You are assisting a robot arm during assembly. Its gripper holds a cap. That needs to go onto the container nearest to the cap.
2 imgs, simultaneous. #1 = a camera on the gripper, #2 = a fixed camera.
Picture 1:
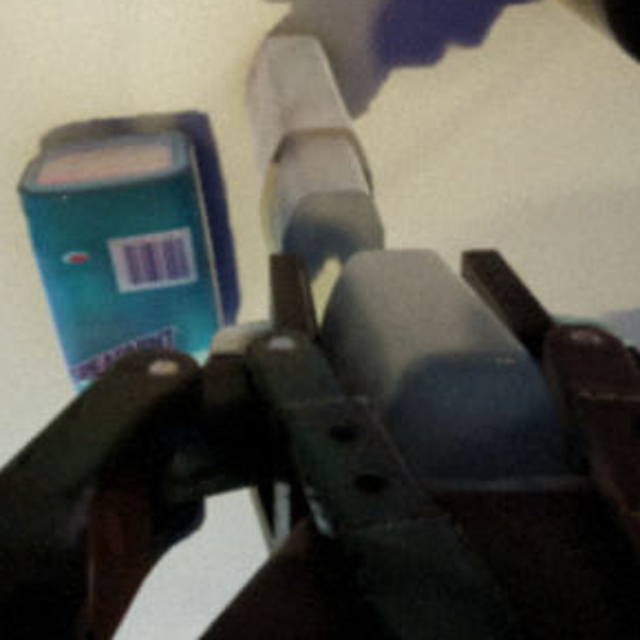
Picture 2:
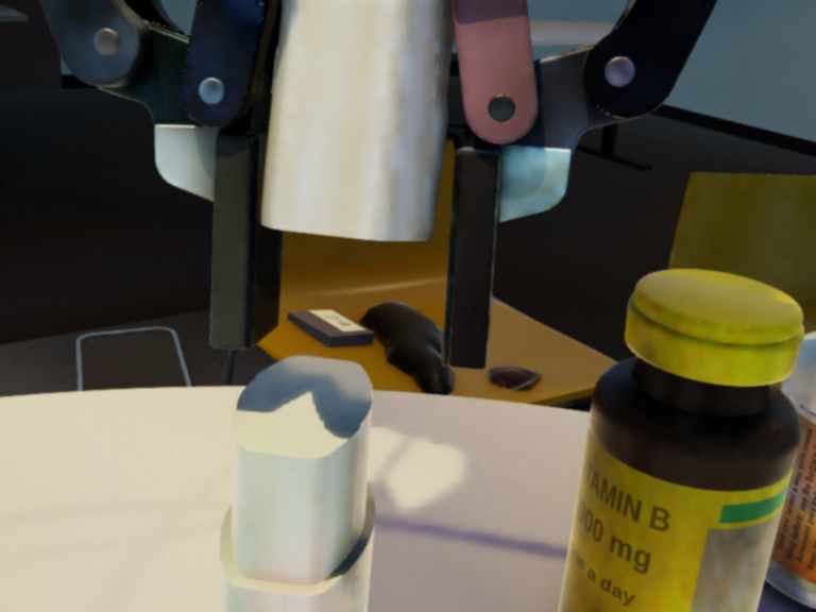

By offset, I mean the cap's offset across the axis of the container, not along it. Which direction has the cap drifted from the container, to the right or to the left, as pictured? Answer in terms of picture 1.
It has drifted to the right.
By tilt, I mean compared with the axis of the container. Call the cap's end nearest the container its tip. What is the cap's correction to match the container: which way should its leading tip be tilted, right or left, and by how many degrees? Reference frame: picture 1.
Right, 5 degrees
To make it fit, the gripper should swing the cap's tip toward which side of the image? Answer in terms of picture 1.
Right
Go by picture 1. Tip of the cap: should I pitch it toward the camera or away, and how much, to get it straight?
Toward, 15°
